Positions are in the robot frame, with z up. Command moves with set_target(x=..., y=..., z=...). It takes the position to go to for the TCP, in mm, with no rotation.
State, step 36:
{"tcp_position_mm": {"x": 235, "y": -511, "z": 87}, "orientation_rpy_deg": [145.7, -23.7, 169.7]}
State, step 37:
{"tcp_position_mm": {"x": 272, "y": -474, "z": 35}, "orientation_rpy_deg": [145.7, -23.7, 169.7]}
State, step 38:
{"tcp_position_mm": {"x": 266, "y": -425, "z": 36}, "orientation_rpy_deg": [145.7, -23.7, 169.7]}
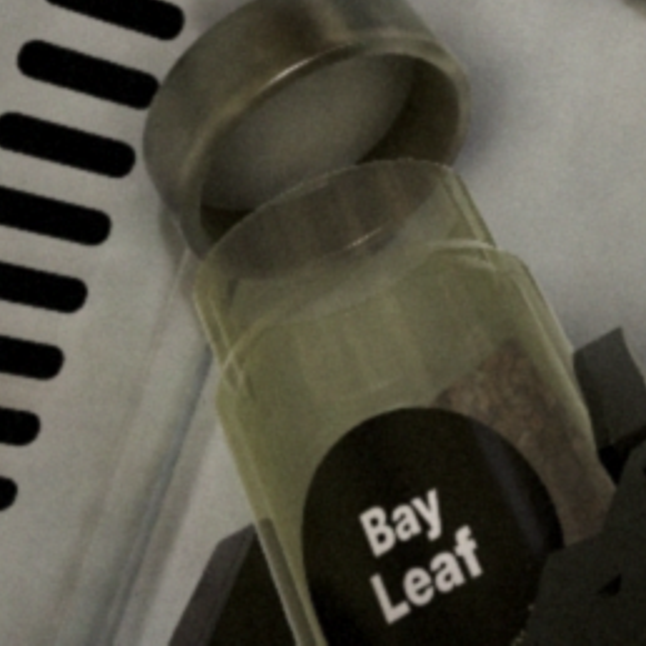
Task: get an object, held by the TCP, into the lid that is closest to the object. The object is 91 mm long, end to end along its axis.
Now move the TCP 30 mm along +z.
set_target(x=266, y=-425, z=66)
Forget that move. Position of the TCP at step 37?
{"x": 272, "y": -474, "z": 35}
